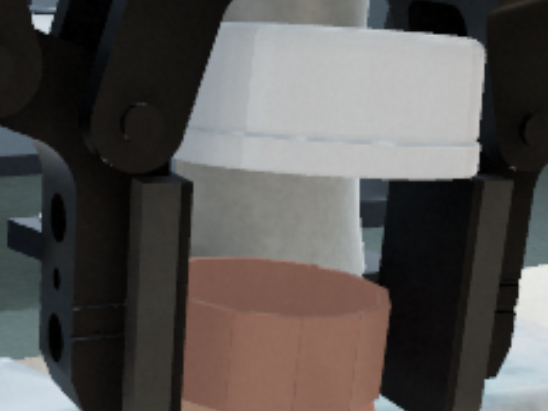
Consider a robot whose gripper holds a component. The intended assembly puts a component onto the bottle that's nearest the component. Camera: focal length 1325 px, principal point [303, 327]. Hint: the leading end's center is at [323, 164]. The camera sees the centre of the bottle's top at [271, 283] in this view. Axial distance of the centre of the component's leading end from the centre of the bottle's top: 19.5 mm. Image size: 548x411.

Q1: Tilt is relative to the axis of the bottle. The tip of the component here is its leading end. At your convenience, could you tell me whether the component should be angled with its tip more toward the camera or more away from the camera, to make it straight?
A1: Away

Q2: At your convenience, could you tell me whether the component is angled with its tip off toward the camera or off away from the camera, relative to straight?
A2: Toward

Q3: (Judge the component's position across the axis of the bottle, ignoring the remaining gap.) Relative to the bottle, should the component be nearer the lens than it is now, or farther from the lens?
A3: Farther

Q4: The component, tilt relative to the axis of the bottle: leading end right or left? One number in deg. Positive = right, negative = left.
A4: 2
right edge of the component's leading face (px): [476, 174]
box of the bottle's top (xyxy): [152, 254, 390, 317]
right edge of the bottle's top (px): [392, 294]
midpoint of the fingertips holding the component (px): [284, 384]
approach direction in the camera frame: [-0.09, 0.96, 0.28]
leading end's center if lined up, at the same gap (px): [283, 149]
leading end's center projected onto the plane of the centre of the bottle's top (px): [309, 305]
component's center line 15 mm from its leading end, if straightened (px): [334, 50]
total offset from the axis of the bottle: 11 mm
